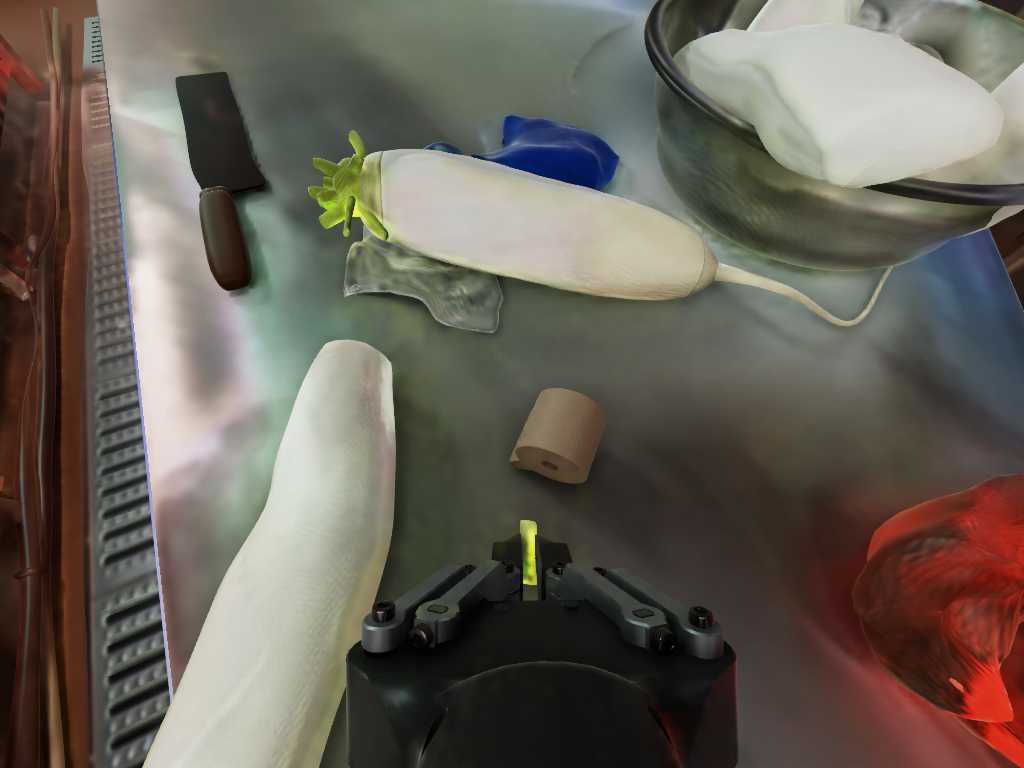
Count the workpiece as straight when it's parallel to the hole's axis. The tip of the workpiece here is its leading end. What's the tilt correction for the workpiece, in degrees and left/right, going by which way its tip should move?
22.3° right
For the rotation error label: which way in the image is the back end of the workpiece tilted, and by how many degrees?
Right, 22.3°
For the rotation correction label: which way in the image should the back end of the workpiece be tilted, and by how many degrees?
Left, 22.3°
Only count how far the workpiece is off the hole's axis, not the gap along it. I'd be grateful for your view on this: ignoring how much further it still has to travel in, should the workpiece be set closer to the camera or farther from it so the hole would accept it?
farther
